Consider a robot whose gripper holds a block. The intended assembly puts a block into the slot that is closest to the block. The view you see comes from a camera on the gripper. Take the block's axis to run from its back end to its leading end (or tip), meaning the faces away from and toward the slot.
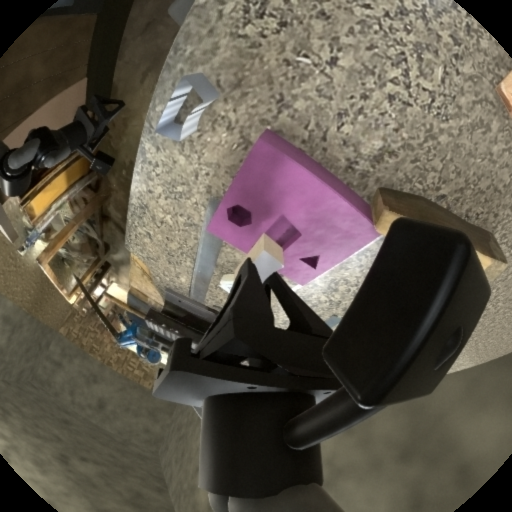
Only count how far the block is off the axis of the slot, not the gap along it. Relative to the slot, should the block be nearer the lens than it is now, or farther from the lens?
Nearer
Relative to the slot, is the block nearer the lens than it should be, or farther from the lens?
Farther
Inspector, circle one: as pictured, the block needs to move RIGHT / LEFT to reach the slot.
Right
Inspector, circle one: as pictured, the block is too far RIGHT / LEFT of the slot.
Left
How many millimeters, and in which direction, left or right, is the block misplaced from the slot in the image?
9 mm, left
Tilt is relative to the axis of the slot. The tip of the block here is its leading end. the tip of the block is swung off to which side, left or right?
left
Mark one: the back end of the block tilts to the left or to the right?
right
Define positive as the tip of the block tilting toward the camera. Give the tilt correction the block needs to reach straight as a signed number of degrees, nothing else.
7
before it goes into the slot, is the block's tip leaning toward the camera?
no
